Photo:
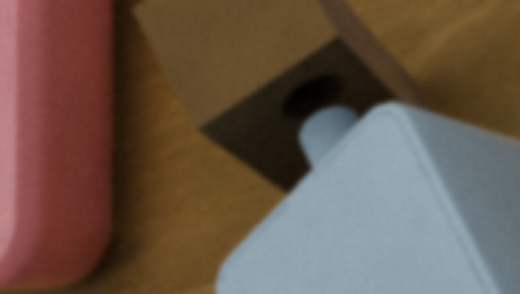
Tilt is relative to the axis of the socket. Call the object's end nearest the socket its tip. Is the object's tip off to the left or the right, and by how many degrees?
The right, 3°
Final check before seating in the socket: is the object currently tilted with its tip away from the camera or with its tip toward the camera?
It is tilted with its tip 9° away from the camera.
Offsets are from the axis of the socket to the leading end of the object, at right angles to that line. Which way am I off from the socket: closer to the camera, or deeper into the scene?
Deeper into the scene.
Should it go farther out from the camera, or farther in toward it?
Farther in toward the camera, 4 mm.
